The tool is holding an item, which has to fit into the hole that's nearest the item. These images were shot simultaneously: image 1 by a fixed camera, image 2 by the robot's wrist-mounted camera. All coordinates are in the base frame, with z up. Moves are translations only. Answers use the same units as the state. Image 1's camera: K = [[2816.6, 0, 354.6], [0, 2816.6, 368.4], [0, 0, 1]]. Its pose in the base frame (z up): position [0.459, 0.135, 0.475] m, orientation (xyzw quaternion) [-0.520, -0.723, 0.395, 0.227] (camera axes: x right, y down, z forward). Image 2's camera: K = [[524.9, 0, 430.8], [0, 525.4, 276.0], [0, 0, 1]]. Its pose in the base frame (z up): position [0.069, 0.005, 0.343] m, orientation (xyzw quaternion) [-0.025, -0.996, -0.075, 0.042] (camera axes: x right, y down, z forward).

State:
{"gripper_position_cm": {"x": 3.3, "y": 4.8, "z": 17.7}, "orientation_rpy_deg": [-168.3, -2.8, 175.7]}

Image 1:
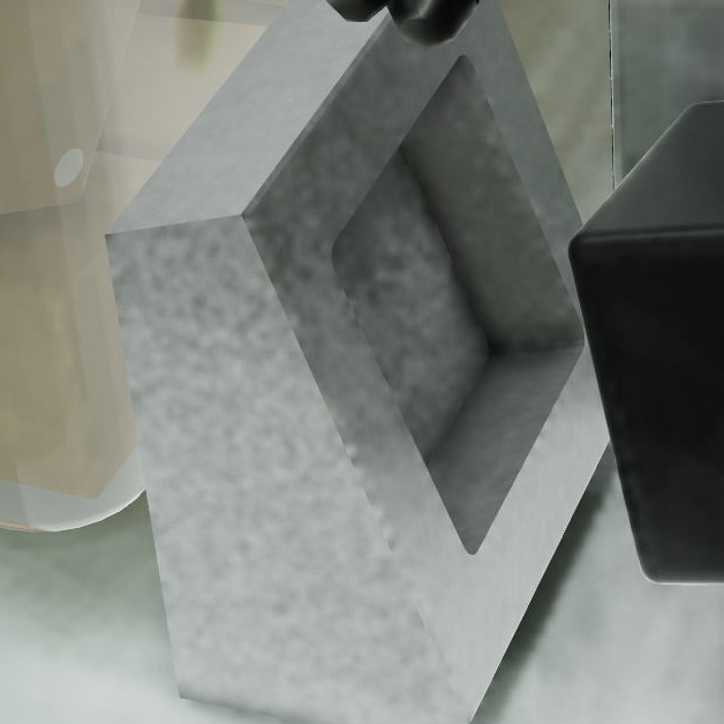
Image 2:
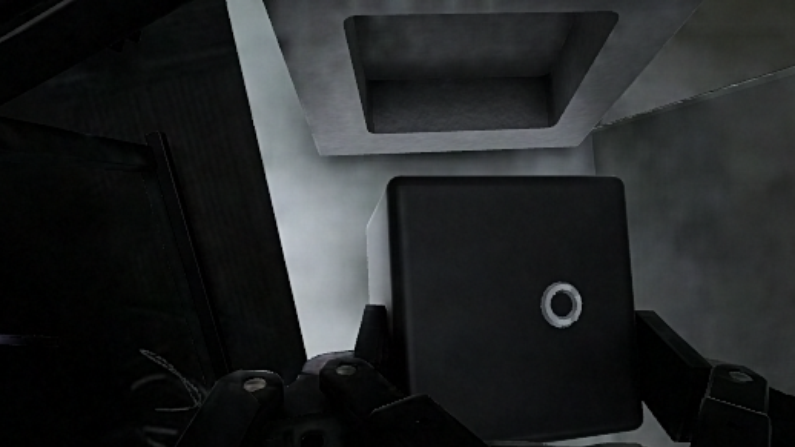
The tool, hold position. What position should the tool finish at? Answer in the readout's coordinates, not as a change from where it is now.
{"x": 3.3, "y": 4.8, "z": 17.7}
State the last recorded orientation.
[-168.3, -2.8, 175.7]
